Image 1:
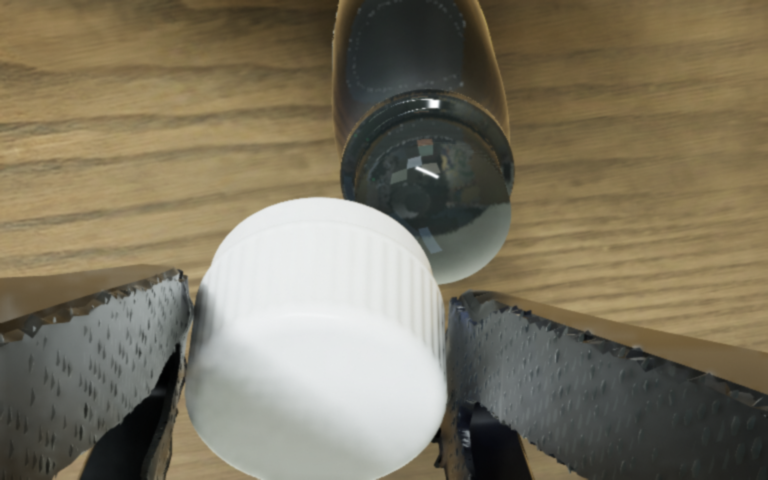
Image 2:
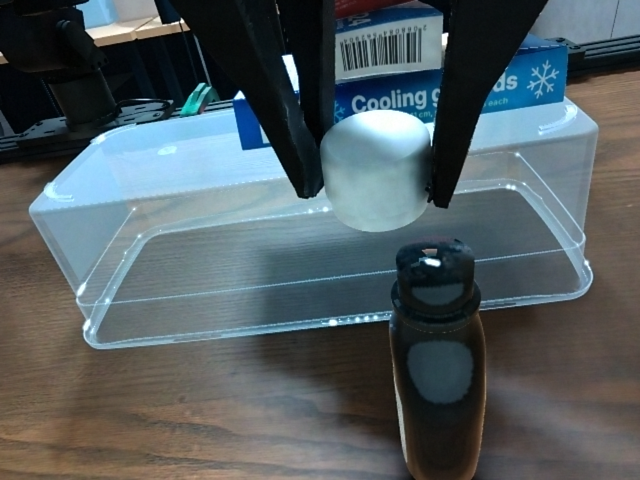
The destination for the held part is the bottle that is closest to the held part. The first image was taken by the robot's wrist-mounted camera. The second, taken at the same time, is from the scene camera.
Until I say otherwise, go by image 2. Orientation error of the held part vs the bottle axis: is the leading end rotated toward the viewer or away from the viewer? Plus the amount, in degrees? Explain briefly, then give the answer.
If it were straight, the held part would be seen about 58° from end-on
It's seen about 50° from end-on
Its tail end leans 58 - 50 = 8° toward the viewer, so its leading end points away from the viewer
Final answer: 8° away
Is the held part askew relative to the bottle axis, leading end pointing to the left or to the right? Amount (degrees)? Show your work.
Leading end at (379, 198)
20 mm back along its center line: (373, 140)
If it were straight, that would be at (373, 135)
The difference has a component of 0.5 px to the right
At about 3.77 px/mm, that's 0.5 / 3.77 = 0.1 mm
Its tail end leans asin(0.1 / 20) = 0° that way
Final answer: 0°
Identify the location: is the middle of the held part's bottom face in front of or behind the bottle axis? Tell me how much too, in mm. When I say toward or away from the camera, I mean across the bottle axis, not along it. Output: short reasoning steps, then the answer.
Image 2: leading end at (379, 198), bottle at (434, 258)
Image 1: leading end at (322, 288), bottle at (432, 218)
Let g be the gap along the axis, d the offset away from image 2's camera, and s the offset to the right in image 2
s ≈ -15.5 mm
In image 2 it looks 17.8 mm out along the axis: 0.77 g + 0.64 d + 0.05 s = 17.8
In image 1 it looks 7.1 mm out along the axis: 0.46 g - 0.89 d + 0.05 s = 7.1
Solving: g = 22.0 mm, d = 2.5 mm
Final answer: 2.5 mm behind
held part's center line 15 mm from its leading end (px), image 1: (318, 371)
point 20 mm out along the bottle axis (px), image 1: (441, 287)
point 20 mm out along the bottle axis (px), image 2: (433, 204)
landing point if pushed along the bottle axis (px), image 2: (385, 255)
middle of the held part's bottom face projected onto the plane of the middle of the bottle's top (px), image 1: (329, 211)
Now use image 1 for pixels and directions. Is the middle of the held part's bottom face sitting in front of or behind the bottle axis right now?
in front
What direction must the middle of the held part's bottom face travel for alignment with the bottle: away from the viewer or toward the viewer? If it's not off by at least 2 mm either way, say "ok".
ok
